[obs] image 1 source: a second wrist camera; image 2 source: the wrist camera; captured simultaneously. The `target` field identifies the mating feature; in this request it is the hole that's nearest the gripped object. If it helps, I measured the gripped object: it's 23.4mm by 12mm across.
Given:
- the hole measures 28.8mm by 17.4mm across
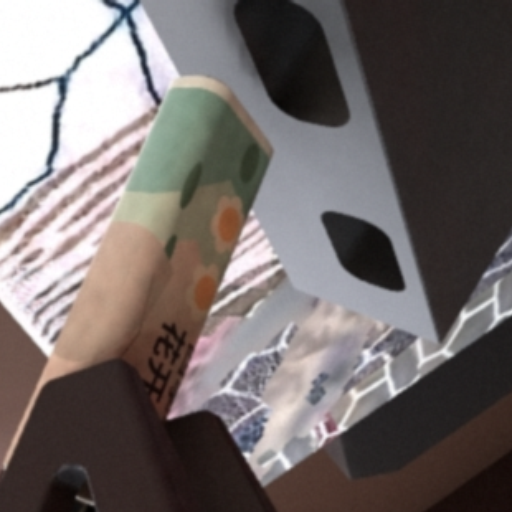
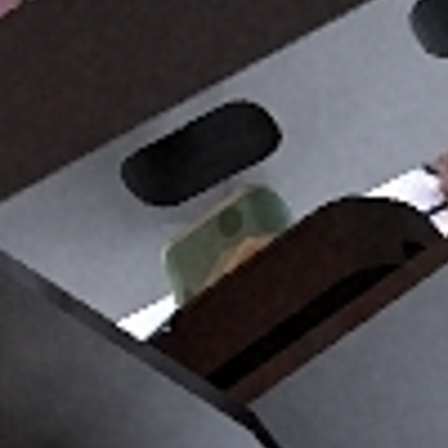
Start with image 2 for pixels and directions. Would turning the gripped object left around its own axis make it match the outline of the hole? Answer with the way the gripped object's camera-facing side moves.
no

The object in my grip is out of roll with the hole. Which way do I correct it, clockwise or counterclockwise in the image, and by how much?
Clockwise, by 4.0°.
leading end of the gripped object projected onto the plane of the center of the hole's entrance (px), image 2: (208, 173)
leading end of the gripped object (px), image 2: (224, 230)
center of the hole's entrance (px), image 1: (293, 66)
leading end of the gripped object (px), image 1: (224, 116)
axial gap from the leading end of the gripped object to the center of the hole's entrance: 13.6 mm

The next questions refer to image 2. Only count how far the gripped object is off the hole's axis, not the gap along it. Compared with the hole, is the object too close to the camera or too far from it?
Too far

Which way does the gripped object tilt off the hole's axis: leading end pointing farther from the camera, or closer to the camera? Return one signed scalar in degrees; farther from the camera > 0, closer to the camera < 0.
11.7
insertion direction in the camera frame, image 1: [0.57, -0.80, 0.17]
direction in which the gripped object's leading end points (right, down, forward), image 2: [-0.24, -0.51, 0.83]
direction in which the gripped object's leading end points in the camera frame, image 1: [0.38, -0.91, 0.18]
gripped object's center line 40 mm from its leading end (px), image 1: (135, 329)
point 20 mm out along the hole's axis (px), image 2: (225, 242)

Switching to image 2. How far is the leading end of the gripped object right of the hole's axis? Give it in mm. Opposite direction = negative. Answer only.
0.4

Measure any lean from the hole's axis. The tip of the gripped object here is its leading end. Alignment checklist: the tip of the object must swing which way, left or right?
right

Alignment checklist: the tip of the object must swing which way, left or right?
right
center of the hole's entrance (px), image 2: (201, 155)
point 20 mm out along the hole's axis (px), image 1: (229, 155)
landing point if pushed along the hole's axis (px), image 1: (267, 56)
